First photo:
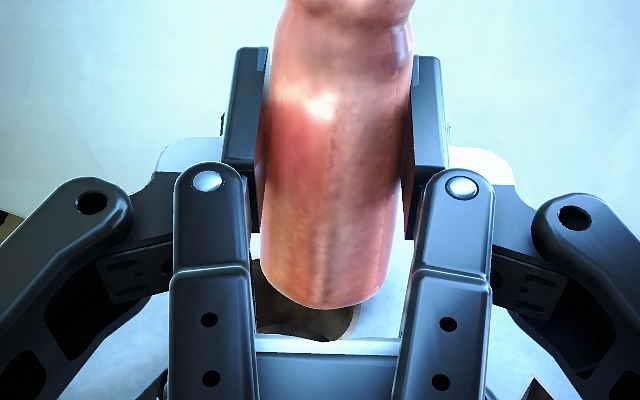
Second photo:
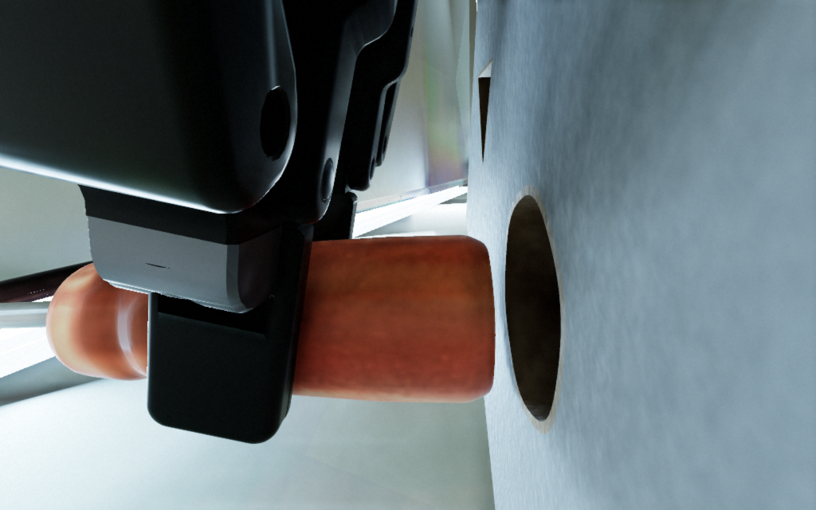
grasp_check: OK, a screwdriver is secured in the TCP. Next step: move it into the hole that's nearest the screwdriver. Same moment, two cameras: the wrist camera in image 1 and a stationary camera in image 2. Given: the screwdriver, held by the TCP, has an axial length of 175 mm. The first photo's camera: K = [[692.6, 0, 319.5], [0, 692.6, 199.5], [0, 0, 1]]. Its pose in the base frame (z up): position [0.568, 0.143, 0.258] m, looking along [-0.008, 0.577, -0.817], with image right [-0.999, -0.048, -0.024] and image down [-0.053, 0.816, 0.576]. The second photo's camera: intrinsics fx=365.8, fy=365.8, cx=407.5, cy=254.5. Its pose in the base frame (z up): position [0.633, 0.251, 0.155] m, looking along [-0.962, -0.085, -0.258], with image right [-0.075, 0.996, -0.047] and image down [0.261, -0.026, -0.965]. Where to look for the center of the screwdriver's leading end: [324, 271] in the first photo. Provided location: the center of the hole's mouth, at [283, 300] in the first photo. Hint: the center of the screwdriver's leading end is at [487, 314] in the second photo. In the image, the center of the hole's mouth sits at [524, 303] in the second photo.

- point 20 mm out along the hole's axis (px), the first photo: [285, 238]
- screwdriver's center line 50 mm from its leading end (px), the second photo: [250, 316]
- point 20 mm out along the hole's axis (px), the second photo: [406, 304]
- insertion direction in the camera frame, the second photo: [1.00, -0.03, -0.08]
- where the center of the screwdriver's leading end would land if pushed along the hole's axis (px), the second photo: [511, 314]
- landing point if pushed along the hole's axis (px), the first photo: [323, 285]
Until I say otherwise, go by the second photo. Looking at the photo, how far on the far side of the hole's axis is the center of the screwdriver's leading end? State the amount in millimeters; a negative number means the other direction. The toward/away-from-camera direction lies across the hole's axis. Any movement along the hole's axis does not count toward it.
11.7
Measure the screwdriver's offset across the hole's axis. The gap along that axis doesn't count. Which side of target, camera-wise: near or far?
Far.
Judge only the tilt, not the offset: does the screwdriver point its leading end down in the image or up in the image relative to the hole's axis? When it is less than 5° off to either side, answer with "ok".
ok
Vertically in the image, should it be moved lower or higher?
Higher
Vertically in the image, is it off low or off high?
Low
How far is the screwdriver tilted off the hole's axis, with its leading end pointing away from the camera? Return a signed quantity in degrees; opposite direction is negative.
-0.9
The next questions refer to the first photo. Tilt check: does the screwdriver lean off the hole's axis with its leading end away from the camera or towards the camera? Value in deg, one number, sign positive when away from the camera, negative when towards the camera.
-0.1
